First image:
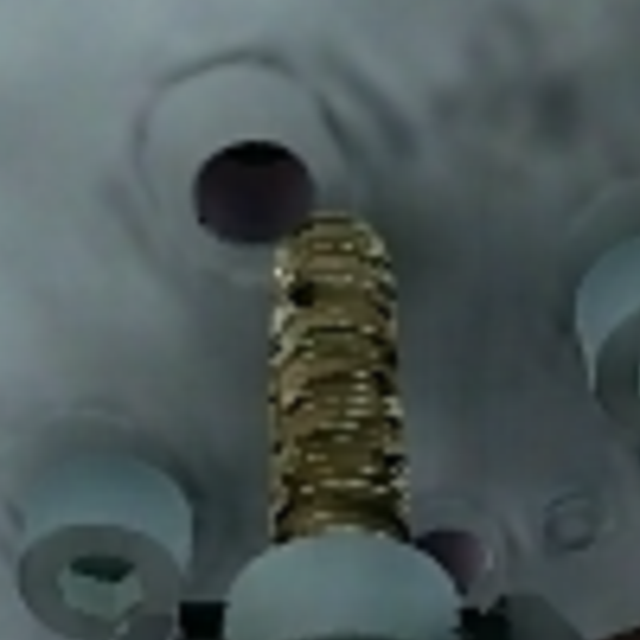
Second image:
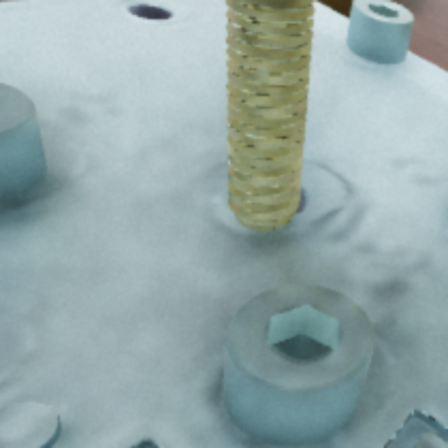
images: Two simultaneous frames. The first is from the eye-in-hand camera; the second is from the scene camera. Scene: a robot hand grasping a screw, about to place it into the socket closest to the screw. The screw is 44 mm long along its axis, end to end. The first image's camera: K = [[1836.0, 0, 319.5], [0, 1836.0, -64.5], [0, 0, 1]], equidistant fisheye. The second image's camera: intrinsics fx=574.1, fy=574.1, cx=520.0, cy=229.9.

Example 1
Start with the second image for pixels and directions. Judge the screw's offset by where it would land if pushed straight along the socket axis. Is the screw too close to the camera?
Yes.
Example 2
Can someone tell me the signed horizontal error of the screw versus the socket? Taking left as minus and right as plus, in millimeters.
-0.8 mm
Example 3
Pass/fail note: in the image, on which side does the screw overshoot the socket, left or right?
Left
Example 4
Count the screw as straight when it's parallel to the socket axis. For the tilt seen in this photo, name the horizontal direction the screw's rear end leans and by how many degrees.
Left, 2°
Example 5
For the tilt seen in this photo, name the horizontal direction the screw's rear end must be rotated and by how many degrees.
Right, 2°
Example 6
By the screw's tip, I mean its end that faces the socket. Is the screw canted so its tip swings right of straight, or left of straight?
Right
